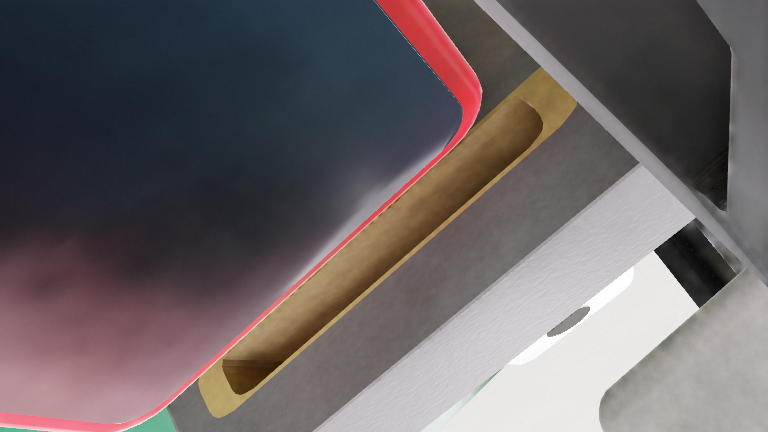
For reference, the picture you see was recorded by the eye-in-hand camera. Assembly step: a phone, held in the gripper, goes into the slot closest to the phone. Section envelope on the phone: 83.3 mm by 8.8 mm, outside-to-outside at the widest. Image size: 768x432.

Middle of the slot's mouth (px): (369, 256)
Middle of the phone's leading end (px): (298, 264)
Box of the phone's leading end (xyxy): [131, 97, 479, 424]
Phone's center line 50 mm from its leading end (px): (92, 165)
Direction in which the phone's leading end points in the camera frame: [0.39, 0.28, 0.88]
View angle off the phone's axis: 32 degrees
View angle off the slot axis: 34 degrees
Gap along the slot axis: 26.9 mm
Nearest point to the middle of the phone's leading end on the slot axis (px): (283, 237)
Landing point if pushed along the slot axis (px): (384, 280)
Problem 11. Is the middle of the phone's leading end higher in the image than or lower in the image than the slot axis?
Lower
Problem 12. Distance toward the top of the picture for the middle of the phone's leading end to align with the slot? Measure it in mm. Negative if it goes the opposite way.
3.8
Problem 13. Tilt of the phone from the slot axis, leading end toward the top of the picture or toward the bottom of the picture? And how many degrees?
Down, 8 degrees
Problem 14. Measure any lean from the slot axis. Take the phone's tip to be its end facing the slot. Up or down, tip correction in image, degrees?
Up 8°
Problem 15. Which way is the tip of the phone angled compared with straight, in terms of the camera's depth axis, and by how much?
Away from the camera, 7°
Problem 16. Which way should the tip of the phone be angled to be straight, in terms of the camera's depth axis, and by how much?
Toward the camera, 7°
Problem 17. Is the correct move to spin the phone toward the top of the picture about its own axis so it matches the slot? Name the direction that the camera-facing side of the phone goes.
No
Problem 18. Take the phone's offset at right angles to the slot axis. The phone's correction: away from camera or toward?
Away from the camera.
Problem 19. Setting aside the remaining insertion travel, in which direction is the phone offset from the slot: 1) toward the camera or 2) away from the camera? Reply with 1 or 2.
1
